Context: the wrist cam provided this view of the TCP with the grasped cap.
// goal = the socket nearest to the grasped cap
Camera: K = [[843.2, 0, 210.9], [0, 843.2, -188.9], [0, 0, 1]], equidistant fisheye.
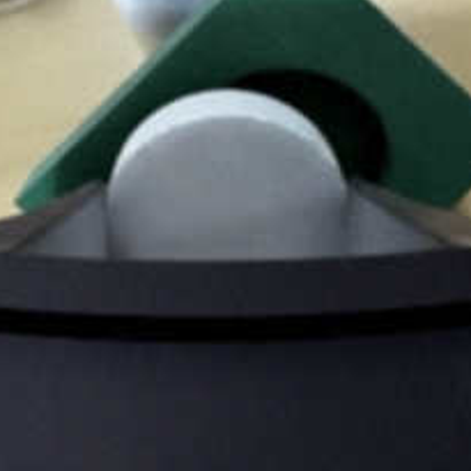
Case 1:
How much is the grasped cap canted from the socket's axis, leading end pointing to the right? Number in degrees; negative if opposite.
-1
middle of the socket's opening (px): (282, 174)
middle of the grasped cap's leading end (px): (226, 198)
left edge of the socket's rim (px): (169, 181)
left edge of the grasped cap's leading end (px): (111, 204)
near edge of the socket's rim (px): (275, 68)
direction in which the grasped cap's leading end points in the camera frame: [0.00, 0.09, 1.00]
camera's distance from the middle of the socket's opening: 17.8 cm
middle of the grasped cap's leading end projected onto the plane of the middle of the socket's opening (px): (226, 176)
